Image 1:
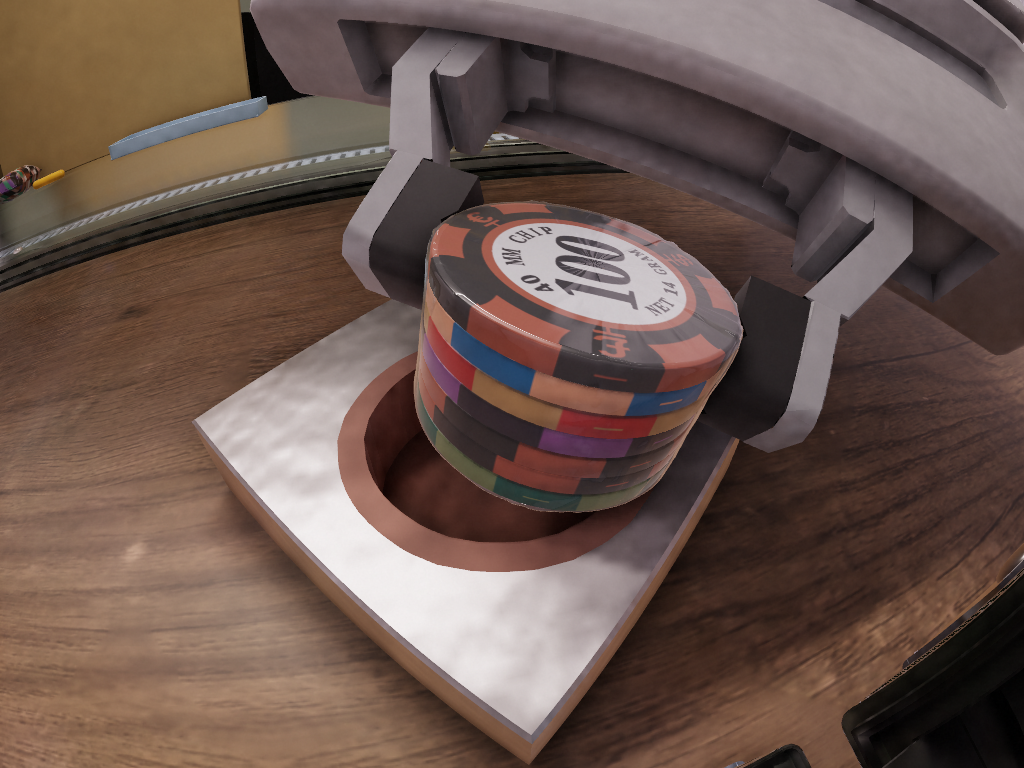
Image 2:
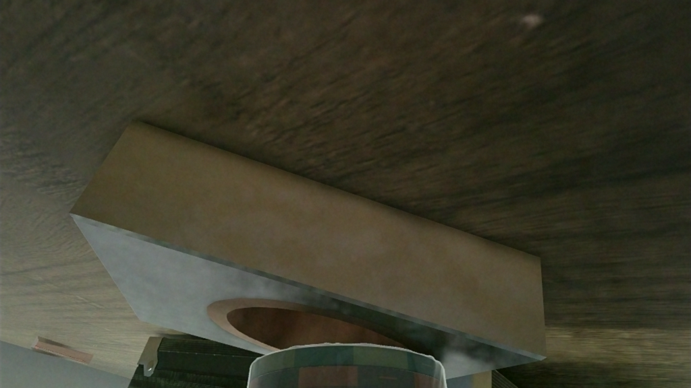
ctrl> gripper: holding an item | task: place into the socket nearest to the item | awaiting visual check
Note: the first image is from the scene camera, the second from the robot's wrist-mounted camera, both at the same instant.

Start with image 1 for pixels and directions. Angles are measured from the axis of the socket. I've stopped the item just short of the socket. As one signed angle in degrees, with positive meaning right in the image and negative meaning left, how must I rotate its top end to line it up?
-11°

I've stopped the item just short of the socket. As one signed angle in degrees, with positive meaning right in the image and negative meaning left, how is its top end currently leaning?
11°

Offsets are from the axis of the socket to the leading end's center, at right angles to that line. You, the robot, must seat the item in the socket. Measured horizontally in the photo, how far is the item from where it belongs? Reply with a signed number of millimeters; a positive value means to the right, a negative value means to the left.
+7.7 mm
